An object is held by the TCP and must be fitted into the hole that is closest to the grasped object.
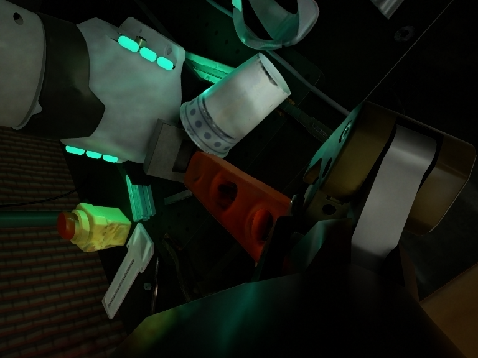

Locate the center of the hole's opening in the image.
(185, 156)
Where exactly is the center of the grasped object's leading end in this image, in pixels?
(195, 167)
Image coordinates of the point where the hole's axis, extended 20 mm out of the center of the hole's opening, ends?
(190, 162)
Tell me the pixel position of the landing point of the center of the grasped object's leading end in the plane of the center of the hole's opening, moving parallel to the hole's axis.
(185, 156)
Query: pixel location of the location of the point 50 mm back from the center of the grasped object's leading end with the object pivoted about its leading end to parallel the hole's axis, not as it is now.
(213, 185)
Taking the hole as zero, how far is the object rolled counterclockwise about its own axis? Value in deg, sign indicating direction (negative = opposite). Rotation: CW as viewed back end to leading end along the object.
-2
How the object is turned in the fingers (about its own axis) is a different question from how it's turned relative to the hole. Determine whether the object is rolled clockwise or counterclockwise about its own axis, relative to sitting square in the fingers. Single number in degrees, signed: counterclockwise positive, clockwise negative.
0
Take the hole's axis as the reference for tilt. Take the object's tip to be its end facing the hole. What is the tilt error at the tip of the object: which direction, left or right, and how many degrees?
Left, 4°
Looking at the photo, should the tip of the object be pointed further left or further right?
It should be pointed further right.
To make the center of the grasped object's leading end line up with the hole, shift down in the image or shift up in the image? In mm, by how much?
0 mm
